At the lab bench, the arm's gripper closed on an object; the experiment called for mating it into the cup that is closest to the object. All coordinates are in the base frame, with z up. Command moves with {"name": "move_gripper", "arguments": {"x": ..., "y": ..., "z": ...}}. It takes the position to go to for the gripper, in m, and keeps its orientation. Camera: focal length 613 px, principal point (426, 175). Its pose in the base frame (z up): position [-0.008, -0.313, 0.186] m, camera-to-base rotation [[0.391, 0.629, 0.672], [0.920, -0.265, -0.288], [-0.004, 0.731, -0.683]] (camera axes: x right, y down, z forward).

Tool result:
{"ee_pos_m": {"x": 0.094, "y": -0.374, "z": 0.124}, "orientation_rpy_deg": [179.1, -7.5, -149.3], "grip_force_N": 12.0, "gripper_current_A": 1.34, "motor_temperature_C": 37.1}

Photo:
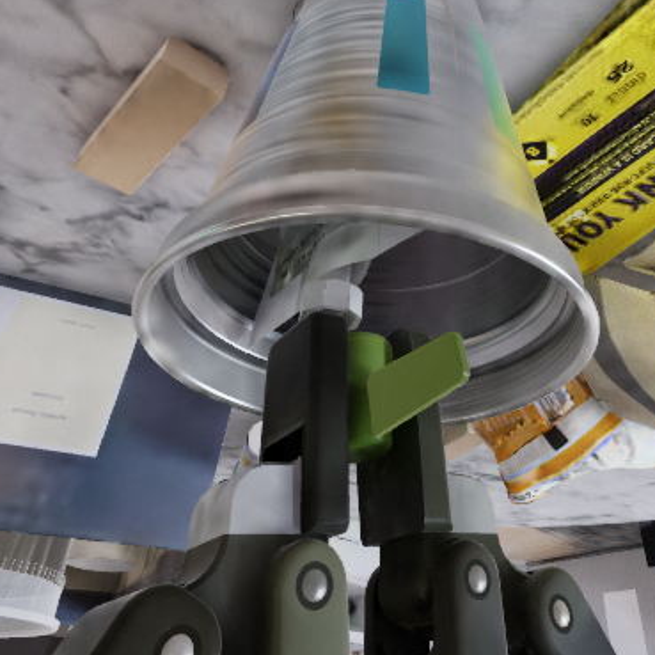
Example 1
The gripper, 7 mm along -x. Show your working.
Now at {"x": 0.094, "y": -0.374, "z": 0.124}
Move by {"x": -0.007, "y": 0.000, "z": 0.000}
x: 0.094 - 0.007 = 0.087
y: -0.374 + 0.000 = -0.374
z: 0.124 + 0.000 = 0.124
=> {"name": "move_gripper", "arguments": {"x": 0.087, "y": -0.374, "z": 0.124}}
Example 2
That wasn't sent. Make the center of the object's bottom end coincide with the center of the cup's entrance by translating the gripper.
{"name": "move_gripper", "arguments": {"x": 0.101, "y": -0.373, "z": 0.122}}
